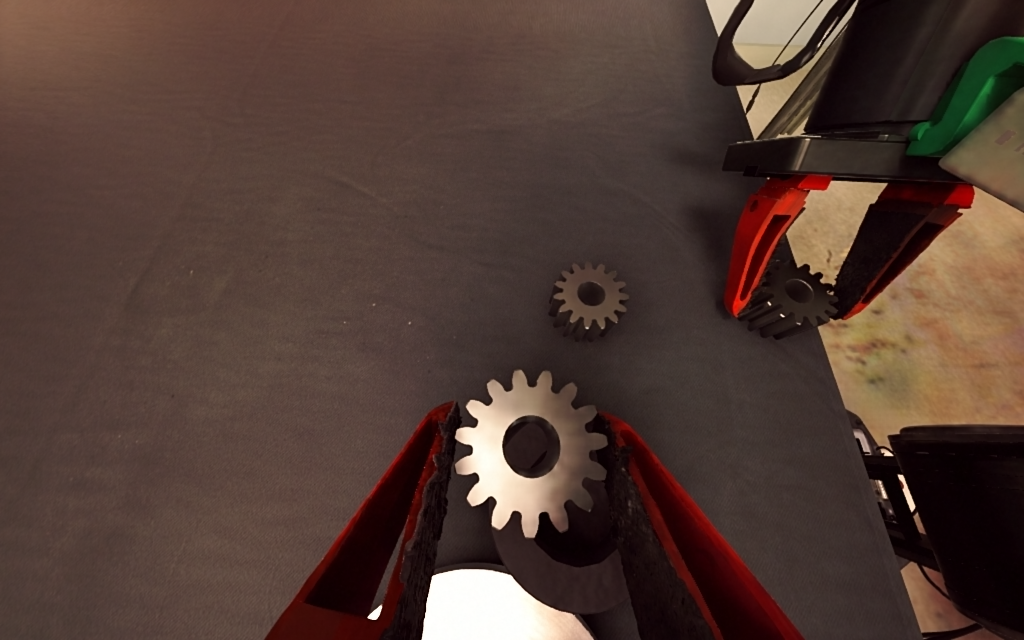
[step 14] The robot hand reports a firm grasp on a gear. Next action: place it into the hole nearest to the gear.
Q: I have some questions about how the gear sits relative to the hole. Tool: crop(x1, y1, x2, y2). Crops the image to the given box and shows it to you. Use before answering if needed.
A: crop(370, 240, 740, 610)
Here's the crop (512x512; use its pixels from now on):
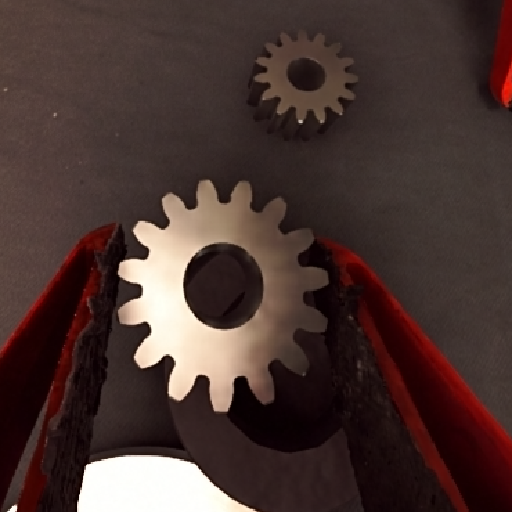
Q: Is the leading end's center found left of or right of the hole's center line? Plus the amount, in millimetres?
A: left, 21.1 mm
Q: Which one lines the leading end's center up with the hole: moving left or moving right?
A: right
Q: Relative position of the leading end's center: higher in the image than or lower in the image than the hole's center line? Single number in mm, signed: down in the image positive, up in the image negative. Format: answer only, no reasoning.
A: -21.6
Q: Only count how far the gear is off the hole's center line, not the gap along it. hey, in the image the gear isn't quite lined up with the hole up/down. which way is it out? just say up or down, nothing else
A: up
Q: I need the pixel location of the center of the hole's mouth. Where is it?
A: (284, 361)
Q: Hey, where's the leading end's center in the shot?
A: (215, 282)
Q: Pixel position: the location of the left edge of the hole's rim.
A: (210, 361)
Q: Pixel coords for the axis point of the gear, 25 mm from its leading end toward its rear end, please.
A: (223, 284)
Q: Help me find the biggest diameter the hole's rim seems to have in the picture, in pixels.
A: 172 px
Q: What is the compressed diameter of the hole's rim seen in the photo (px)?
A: 146 px
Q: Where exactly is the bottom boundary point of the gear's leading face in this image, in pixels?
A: (217, 381)
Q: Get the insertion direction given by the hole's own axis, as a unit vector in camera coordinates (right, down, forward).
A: [-0.01, 0.37, 0.93]
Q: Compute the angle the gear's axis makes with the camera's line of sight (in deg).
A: 3°
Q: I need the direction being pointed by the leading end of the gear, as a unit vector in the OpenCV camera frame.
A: [-0.01, 0.37, 0.93]
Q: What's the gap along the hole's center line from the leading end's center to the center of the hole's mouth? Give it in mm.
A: Hard to tell from nearly end-on: roughly 20 to 35 mm. A side view would settle it.
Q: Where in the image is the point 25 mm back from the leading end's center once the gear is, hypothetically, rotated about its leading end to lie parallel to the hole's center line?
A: (222, 284)
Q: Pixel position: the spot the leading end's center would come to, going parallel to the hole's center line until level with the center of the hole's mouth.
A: (211, 281)
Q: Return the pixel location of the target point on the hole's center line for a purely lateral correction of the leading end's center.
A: (308, 383)
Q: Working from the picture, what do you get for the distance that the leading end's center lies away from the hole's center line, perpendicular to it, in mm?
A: 30.2 mm
